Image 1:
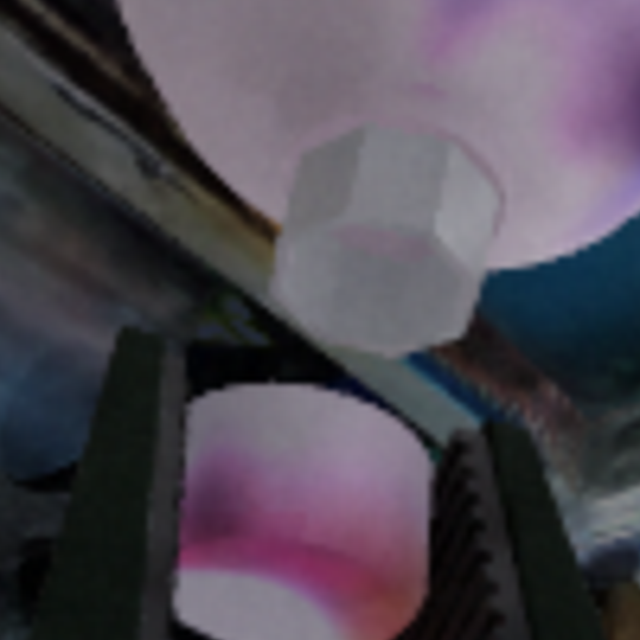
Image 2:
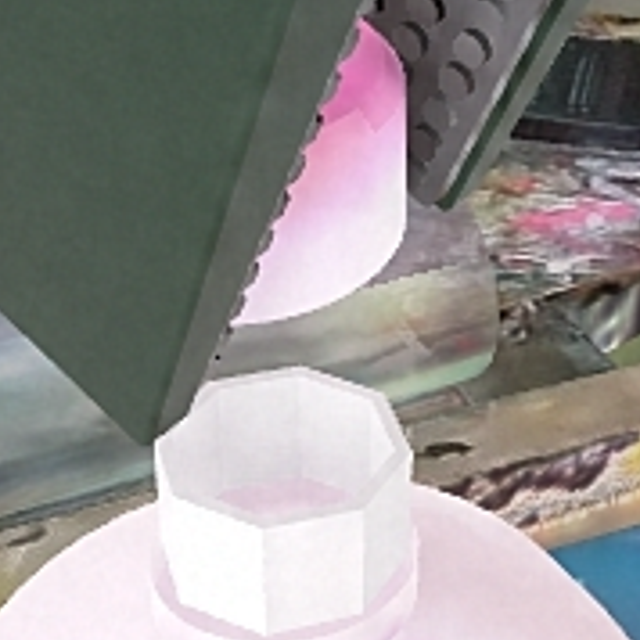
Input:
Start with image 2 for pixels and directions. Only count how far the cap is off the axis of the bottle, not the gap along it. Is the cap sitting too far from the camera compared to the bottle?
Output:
Yes
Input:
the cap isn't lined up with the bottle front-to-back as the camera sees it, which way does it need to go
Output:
forward, toward the camera
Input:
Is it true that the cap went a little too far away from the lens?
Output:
Yes
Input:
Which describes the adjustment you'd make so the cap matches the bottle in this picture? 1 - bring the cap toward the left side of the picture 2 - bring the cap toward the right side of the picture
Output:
2
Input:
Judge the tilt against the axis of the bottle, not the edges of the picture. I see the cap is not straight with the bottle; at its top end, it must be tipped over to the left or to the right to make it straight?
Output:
It must be tipped to the right.
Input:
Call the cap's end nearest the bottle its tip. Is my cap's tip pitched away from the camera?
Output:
Yes.
